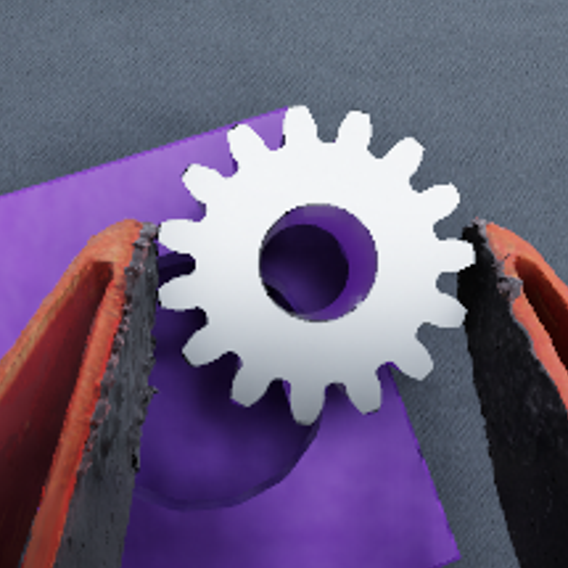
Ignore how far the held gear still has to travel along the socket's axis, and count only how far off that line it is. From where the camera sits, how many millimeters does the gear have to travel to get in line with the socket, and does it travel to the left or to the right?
18.7 mm, to the left
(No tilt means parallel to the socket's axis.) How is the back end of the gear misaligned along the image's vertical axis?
Tilted down
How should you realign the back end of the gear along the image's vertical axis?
Tilt it up
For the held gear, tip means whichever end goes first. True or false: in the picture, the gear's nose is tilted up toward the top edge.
True
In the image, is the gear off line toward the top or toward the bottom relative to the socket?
Toward the top
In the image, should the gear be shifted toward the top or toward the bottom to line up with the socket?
Toward the bottom
